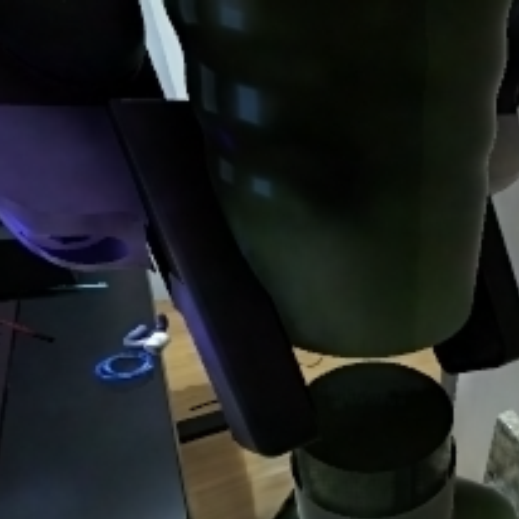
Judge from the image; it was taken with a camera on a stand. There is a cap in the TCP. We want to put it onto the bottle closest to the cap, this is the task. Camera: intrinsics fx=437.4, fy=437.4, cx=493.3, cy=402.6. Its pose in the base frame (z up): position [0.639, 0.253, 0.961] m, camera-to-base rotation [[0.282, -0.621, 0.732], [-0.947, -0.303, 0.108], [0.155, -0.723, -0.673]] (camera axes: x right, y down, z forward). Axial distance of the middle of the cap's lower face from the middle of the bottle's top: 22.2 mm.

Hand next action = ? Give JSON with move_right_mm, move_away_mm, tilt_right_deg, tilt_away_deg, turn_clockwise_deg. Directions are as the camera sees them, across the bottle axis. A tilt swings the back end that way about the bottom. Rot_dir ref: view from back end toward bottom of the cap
{"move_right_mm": 0.8, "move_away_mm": -1.6, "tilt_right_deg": 0, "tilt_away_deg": 1, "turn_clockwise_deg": 0}

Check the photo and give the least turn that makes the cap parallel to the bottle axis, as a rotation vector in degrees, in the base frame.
[0, 1, 0]

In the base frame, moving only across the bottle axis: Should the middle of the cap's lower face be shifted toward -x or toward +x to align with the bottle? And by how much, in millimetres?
0.9 mm -x

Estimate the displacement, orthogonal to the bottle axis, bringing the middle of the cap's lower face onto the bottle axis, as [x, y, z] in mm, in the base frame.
[-0.9, -1.5, 0.0]

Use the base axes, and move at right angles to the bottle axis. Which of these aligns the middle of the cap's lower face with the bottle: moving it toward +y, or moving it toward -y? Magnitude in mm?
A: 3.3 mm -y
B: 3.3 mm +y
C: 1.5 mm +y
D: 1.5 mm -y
D

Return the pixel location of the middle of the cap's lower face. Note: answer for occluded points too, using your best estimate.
[364, 290]

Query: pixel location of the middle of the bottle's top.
[375, 410]

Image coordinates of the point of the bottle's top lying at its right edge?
[453, 406]

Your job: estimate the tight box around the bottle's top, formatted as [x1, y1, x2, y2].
[290, 361, 453, 472]

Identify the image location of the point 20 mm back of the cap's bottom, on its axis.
[356, 129]

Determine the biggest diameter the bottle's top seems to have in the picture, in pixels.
164

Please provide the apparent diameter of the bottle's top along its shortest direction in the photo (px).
111

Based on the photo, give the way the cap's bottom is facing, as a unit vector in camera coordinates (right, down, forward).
[-0.16, 0.71, 0.68]

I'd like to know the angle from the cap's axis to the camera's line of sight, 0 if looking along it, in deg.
59

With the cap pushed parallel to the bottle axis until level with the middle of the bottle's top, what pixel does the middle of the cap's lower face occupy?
[370, 404]

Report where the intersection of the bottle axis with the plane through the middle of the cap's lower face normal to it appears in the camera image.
[371, 296]
